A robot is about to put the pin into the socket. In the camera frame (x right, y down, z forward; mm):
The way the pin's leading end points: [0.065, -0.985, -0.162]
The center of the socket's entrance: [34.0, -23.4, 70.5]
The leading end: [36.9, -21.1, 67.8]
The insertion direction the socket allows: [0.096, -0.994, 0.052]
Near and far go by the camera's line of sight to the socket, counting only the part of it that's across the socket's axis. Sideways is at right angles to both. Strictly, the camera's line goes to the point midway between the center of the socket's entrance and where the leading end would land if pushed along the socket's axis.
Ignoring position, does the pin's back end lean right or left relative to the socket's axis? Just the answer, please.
left

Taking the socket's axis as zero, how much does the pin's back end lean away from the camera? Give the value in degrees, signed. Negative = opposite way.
12

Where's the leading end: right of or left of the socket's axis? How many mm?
4.0 mm right

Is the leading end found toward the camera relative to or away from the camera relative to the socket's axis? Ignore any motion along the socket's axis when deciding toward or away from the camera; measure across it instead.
toward
